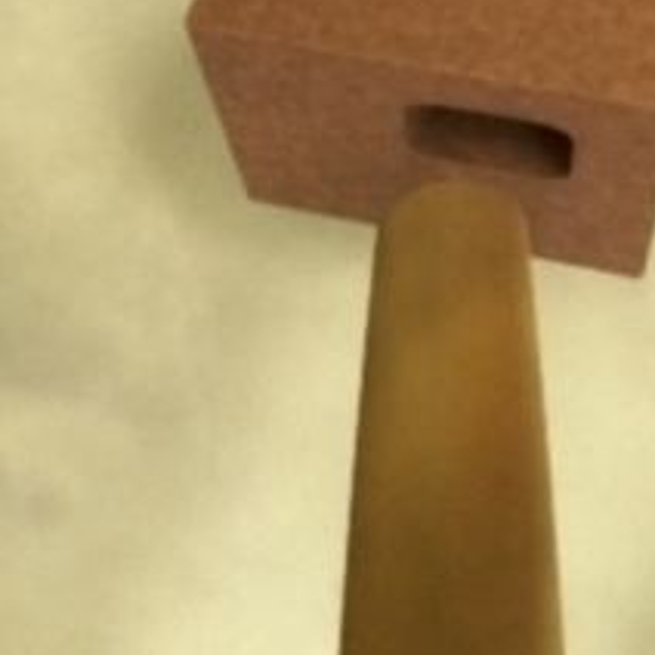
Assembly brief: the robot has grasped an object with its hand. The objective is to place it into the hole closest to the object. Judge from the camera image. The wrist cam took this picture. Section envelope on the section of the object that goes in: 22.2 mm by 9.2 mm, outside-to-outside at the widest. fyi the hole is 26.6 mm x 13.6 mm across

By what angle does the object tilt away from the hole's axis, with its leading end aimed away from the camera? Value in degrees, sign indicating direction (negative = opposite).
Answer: 14
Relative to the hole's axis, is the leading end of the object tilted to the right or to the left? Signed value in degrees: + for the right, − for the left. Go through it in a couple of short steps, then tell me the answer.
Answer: Leading end at (452, 204)
50 mm back along its center line: (451, 509)
If it were straight, that would be at (350, 529)
The difference has a component of 87.6 px to the right
At about 8.26 px/mm, that's 87.6 / 8.26 = 10.6 mm
Its tail end leans asin(10.6 / 50) = 12° that way, so its leading end points to the left
Answer: -12
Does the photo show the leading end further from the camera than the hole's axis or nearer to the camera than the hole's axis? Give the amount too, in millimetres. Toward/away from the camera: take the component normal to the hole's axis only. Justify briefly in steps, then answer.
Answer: Leading end at (452, 204), hole at (487, 141)
Gap along the axis ≈ 15.9 mm
Pushed straight in, it lands at (479, 116)
Its miss has a component of 21.2 px nearer to the camera
Scale that way ≈ 4.0 px/mm
Offset = 21.2 / 4.0 = 5.3 mm
Answer: Nearer, 5.3 mm
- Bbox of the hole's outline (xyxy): [402, 104, 573, 178]
